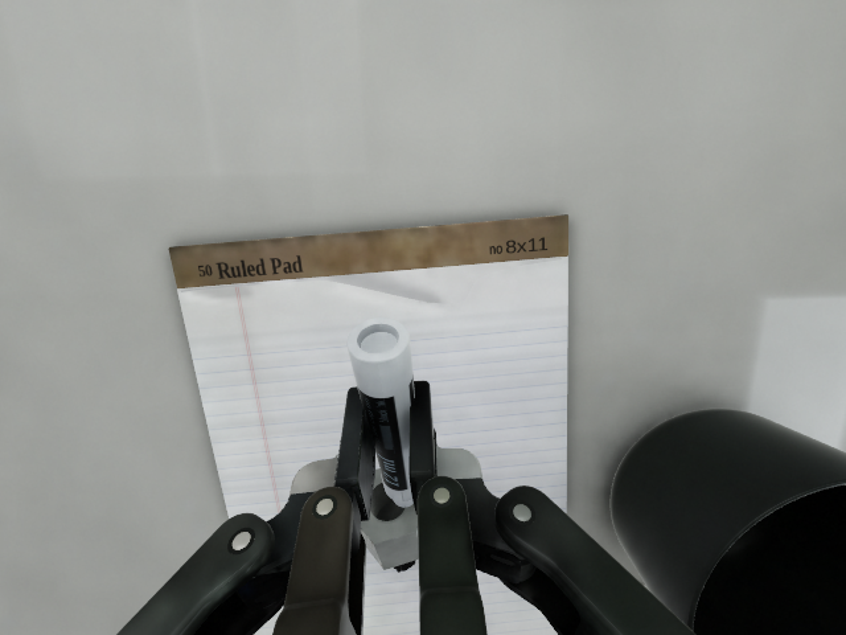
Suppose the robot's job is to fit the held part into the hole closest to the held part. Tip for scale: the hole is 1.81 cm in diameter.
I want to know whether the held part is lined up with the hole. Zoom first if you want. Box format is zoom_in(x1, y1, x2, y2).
zoom_in(330, 410, 470, 550)
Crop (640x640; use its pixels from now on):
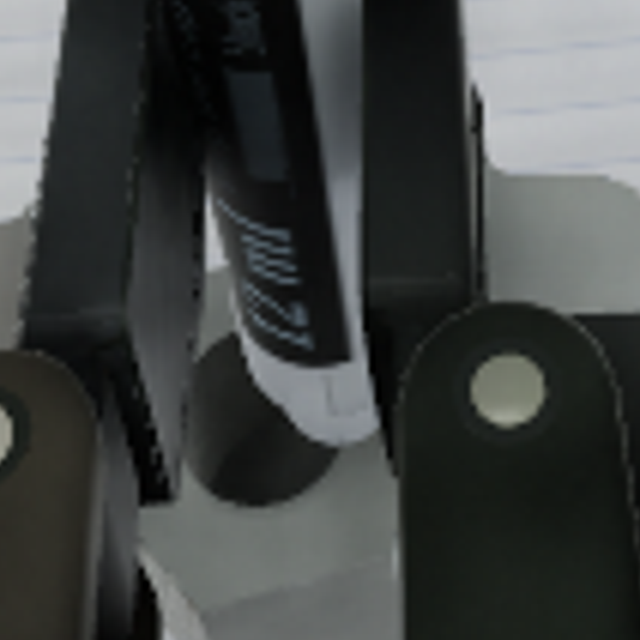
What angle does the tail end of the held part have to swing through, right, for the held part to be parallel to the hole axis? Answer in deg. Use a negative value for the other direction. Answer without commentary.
0
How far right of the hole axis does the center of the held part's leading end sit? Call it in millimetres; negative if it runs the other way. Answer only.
8
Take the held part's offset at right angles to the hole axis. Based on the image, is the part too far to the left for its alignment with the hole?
No
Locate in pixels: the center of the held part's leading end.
(340, 382)
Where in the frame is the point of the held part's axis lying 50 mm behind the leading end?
(296, 130)
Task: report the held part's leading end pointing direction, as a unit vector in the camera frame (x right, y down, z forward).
[0.04, 0.74, 0.67]
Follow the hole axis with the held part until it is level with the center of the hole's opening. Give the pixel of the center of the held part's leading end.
(342, 396)
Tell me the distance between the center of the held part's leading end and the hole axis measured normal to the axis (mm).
8 mm
